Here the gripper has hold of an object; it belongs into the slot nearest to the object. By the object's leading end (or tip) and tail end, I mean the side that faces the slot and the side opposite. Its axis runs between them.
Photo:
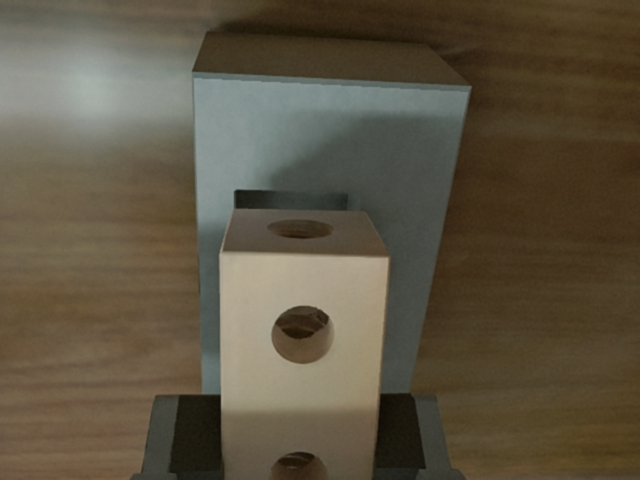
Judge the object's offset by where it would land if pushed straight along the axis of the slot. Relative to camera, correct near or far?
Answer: Far
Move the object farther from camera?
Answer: Yes
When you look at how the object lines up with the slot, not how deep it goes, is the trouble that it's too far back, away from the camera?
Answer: No
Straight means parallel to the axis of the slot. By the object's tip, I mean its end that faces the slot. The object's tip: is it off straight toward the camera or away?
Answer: Away, by 13°.
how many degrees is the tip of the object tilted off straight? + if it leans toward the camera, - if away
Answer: -13°
